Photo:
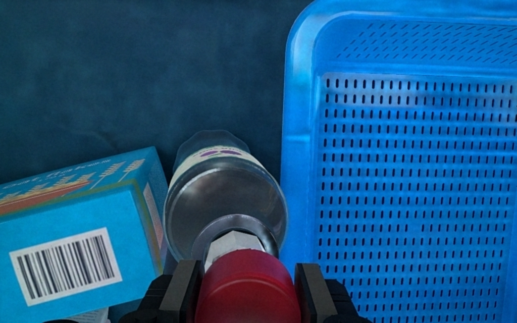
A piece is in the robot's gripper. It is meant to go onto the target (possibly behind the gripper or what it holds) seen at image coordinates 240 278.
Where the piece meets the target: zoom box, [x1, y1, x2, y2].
[170, 153, 340, 323]
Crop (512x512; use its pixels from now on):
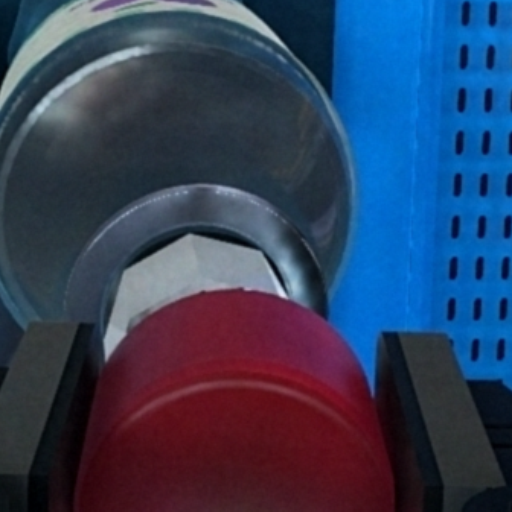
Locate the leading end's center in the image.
[232, 424]
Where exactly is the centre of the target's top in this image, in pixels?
[213, 378]
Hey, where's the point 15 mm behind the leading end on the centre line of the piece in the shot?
[234, 492]
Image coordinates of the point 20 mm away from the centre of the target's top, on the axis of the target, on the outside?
[231, 453]
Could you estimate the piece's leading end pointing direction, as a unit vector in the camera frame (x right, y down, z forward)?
[-0.03, -0.16, 0.99]
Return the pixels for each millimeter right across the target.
8.7
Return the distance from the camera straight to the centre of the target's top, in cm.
18.0 cm
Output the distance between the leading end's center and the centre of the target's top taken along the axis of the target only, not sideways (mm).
17.5 mm
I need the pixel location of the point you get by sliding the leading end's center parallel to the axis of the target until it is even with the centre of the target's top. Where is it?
[216, 361]
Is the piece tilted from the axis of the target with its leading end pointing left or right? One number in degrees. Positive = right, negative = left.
+5
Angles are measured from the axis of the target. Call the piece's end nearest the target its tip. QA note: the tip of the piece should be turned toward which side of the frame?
Left
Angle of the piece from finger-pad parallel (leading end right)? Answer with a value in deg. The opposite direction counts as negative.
-1
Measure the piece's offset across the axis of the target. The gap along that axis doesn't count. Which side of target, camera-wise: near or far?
Near.
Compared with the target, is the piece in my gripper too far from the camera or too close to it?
It's too close to the camera.
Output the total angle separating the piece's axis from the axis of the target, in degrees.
5°
